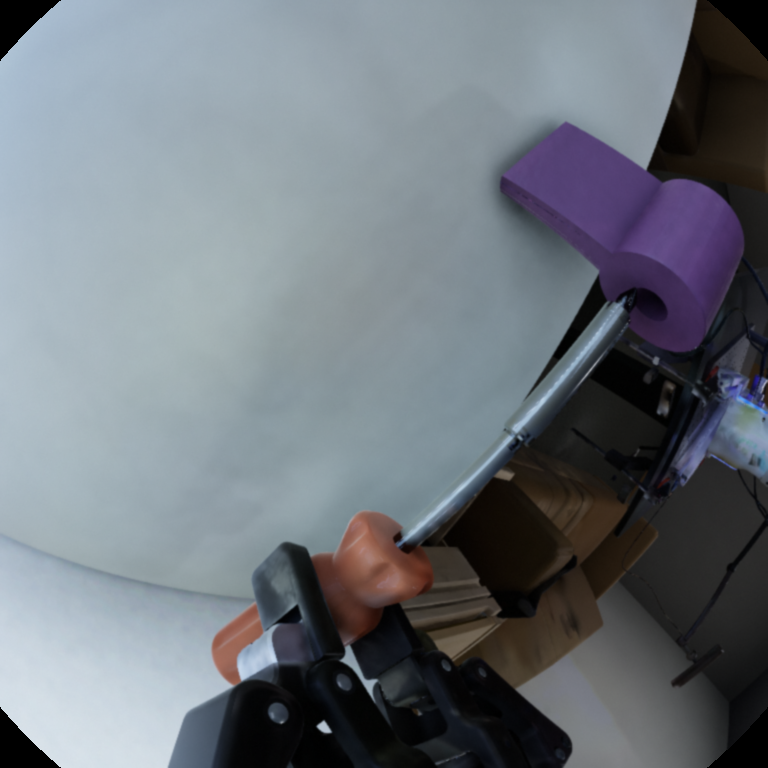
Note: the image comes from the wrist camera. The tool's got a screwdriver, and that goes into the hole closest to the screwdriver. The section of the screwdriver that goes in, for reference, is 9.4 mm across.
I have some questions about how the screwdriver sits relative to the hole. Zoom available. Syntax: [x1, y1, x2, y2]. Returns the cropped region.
[560, 230, 720, 390]
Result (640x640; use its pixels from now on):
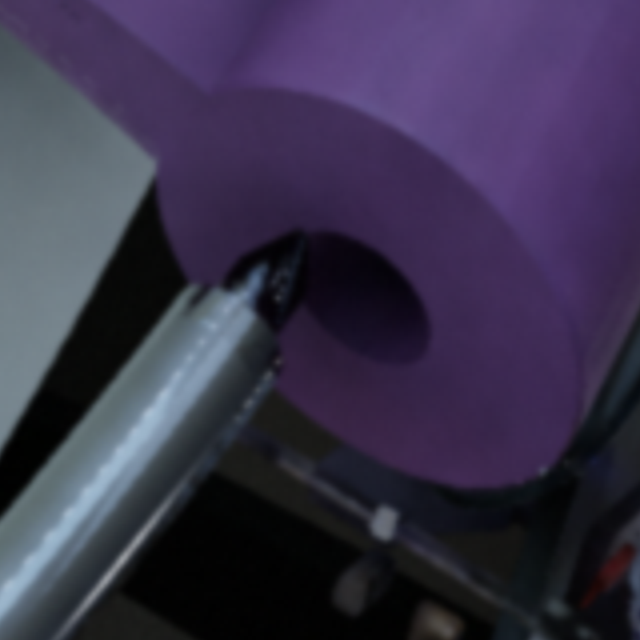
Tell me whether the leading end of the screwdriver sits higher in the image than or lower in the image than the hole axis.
higher
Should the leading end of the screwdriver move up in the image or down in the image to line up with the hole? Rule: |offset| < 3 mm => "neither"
down
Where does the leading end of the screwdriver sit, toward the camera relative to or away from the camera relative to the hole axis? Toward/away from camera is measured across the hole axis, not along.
toward
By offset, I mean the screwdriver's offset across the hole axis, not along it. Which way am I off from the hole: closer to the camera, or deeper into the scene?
Closer to the camera.
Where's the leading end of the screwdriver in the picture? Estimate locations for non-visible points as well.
[302, 233]
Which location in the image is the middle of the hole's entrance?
[358, 299]
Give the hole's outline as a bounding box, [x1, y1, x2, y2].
[289, 231, 430, 365]
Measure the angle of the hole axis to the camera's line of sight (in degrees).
55°
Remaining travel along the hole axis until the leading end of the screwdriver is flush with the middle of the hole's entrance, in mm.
1 mm
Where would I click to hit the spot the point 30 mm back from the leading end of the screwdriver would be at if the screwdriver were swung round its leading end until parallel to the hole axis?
[92, 513]
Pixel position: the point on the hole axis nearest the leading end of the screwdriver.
[354, 305]
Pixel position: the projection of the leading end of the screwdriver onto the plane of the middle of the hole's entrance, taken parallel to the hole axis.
[307, 227]
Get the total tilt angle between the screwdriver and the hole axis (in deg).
0°
